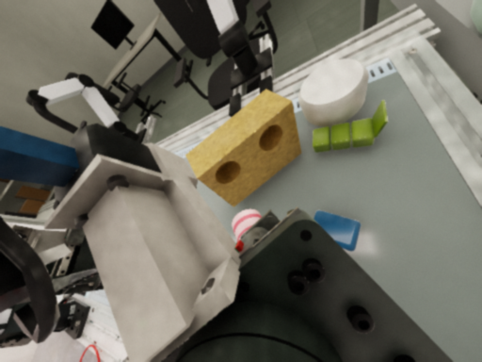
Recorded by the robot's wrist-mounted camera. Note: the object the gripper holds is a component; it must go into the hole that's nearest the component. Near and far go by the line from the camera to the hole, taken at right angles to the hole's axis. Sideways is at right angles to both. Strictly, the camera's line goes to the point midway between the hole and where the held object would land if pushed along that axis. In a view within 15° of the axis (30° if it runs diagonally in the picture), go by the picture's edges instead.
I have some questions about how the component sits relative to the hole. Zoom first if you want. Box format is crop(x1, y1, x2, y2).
crop(180, 120, 290, 230)
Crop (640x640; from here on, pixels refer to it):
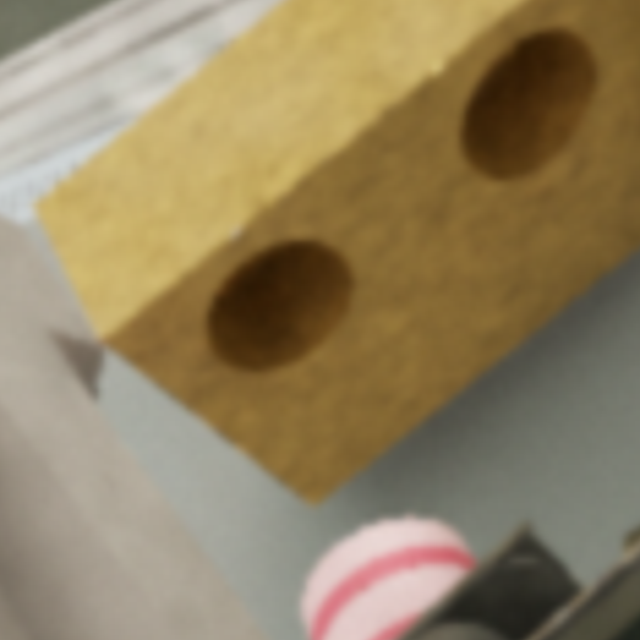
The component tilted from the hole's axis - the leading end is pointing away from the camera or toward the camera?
Away
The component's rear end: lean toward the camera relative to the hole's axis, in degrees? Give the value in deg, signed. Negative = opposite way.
13.6
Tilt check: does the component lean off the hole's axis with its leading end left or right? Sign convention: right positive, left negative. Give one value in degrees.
5.2
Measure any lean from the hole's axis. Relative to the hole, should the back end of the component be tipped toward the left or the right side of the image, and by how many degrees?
Toward the right side, 5.2 degrees
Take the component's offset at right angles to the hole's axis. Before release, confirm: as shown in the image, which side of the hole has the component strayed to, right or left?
Left
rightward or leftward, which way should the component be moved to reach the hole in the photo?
rightward
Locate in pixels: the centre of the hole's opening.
(281, 308)
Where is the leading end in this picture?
(383, 579)
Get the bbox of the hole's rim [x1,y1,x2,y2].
[205, 240, 352, 371]
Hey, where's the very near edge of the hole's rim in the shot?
(249, 257)
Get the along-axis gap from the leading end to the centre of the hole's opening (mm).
75
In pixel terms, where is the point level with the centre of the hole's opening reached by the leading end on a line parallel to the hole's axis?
(223, 329)
